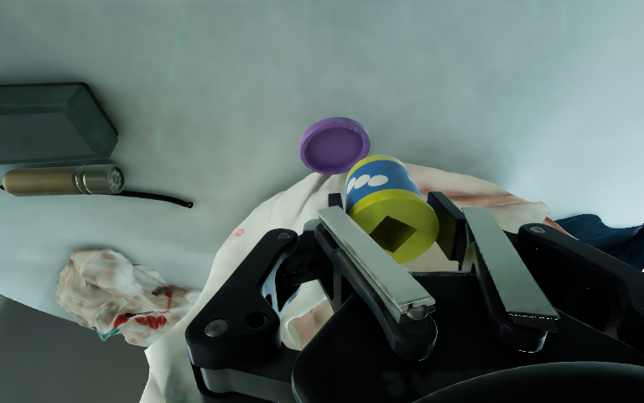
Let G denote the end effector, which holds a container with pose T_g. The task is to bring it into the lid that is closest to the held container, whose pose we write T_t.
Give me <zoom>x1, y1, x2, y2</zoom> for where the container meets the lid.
<zoom>260, 30, 490, 260</zoom>
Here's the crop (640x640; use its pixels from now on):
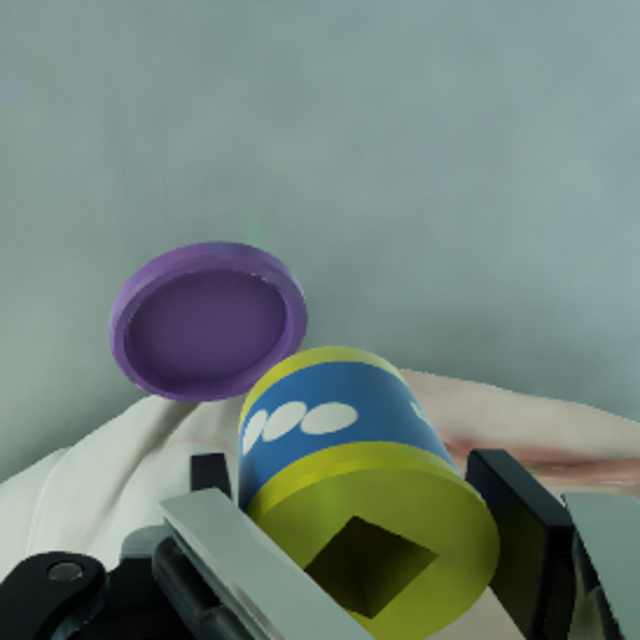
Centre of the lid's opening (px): (209, 337)
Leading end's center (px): (323, 417)
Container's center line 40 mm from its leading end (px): (355, 538)
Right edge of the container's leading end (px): (410, 399)
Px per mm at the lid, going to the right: 3.9
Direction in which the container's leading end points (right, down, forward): [-0.01, -0.62, 0.78]
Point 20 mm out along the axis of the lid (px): (218, 393)
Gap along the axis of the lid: 38 mm
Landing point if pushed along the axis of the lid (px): (294, 305)
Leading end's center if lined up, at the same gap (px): (227, 449)

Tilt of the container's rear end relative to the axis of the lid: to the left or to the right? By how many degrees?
Left, 1°

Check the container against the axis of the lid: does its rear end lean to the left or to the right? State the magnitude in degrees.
Left, 1°

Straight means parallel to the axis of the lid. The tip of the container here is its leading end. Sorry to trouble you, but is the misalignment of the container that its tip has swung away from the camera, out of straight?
Yes

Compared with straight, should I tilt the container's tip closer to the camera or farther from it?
Closer to the camera.

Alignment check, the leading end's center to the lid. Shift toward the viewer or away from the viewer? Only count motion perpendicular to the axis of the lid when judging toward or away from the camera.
Away

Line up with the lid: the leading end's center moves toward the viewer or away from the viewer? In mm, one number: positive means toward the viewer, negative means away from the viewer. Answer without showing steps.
-4

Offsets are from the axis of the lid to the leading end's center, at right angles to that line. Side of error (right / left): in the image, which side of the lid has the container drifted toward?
Right

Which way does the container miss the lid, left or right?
right
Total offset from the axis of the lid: 23 mm
